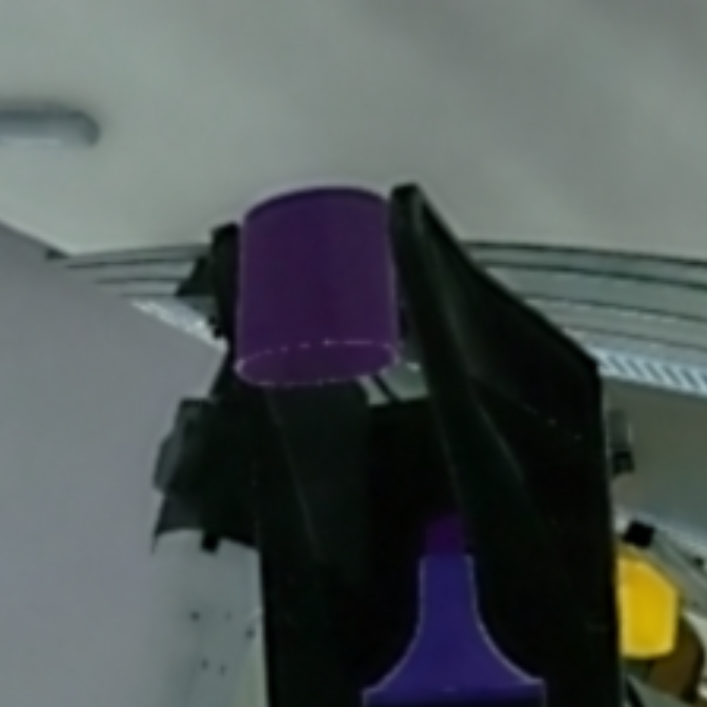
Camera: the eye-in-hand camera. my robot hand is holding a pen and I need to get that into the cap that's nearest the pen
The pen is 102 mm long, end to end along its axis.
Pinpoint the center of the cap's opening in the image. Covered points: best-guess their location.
[317, 364]
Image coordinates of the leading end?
[444, 513]
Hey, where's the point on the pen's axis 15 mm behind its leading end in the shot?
[449, 612]
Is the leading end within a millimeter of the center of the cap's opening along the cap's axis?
No
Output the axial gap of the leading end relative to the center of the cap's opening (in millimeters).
28.5
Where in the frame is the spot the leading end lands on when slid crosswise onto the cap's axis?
[320, 530]
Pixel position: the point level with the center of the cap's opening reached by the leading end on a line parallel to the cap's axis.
[436, 342]
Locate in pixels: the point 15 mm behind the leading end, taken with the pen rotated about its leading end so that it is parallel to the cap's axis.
[448, 611]
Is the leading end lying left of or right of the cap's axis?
Right
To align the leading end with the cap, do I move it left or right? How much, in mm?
19.0 mm left
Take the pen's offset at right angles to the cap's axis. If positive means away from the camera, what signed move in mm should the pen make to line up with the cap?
+6.6 mm
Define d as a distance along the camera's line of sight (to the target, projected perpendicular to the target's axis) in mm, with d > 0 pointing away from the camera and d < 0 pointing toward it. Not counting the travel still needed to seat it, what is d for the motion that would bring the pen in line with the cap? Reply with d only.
6.6
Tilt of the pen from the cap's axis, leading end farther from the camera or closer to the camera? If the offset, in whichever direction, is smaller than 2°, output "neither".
Closer
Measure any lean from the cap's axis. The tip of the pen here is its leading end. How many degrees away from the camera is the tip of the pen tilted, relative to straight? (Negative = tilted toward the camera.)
-8°
